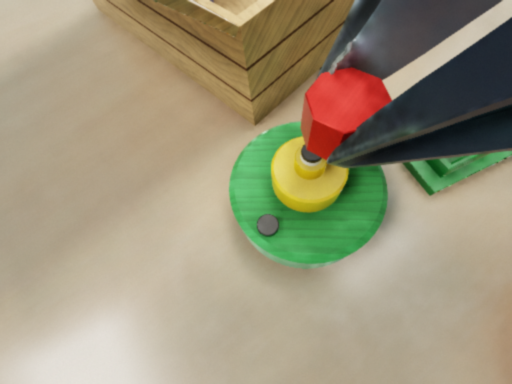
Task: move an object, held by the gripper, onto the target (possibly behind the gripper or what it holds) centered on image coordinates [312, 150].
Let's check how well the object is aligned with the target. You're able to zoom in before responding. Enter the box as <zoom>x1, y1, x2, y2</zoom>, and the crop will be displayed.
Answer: <zoom>270, 90, 380, 200</zoom>
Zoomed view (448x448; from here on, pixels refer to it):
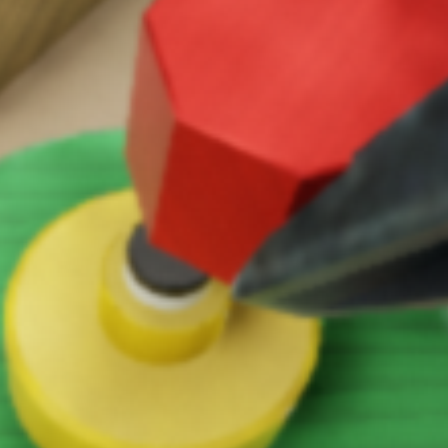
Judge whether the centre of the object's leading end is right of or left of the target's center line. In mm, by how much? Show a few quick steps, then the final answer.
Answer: Leading end at (266, 176), target at (174, 248)
Gap along the axis ≈ 10.3 mm
Pushed straight on, it lands at (241, 250)
Its miss has a component of 64.6 px right
Scale that way ≈ 12.0 px/mm
Offset = 64.6 / 12.0 = 5.4 mm
Answer: Right, 5.4 mm
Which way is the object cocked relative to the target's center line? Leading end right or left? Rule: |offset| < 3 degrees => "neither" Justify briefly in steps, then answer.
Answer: Leading end at (266, 176)
10 mm back along its center line: (299, 84)
If it were straight, that would be at (298, 83)
The difference has a component of 1.4 px right
At about 15.71 px/mm, that's 1.4 / 15.71 = 0.1 mm
Its top leans asin(0.1 / 10) = 1° that way, so its leading end points left
Answer: neither
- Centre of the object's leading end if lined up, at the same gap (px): (191, 174)
